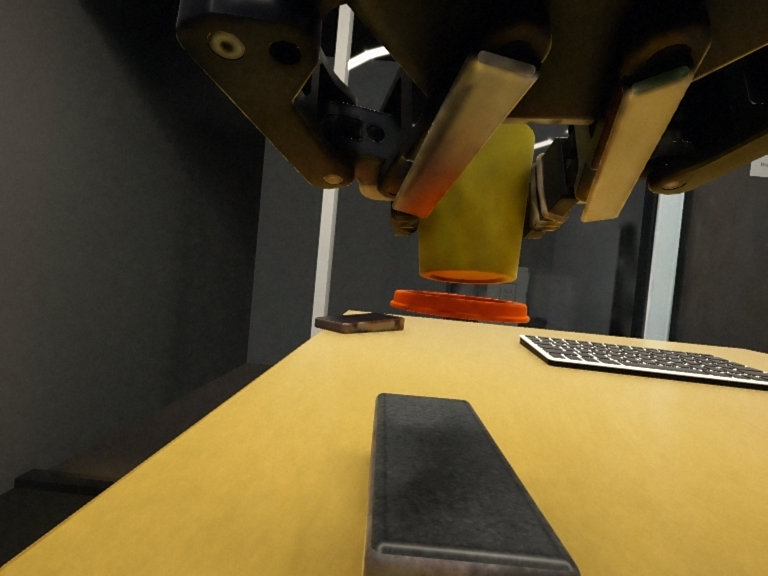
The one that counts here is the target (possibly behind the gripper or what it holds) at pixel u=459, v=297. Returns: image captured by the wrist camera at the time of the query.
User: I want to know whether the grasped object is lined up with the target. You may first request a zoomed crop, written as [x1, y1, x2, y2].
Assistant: [320, 140, 560, 380]
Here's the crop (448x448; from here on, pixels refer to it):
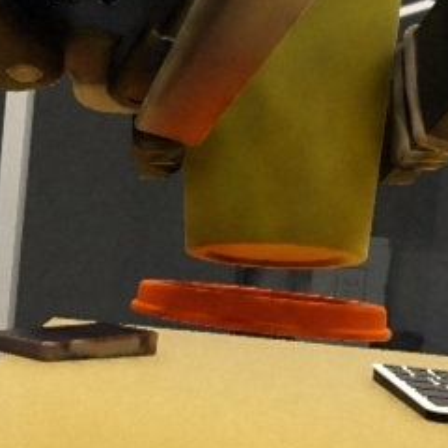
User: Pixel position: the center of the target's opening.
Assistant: [260, 293]
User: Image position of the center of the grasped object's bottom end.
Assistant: [273, 257]
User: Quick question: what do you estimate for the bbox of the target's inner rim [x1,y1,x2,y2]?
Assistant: [166, 283, 360, 304]
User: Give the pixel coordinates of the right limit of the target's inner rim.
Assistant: [360, 303]
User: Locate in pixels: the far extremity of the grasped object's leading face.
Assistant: [272, 269]
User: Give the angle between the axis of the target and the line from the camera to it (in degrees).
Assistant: 88
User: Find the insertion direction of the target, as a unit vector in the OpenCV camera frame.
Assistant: [-0.09, 0.99, 0.03]
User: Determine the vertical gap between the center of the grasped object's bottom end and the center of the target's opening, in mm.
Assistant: 7.5
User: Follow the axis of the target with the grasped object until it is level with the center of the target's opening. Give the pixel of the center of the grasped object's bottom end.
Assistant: [269, 294]
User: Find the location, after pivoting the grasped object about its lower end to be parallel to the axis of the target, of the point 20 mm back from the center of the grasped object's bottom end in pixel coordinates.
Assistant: [283, 159]
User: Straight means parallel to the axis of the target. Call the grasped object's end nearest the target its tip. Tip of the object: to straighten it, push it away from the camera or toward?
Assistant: Away
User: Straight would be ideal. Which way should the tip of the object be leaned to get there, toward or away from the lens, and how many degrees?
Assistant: Away from the lens, 8°
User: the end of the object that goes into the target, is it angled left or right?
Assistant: right
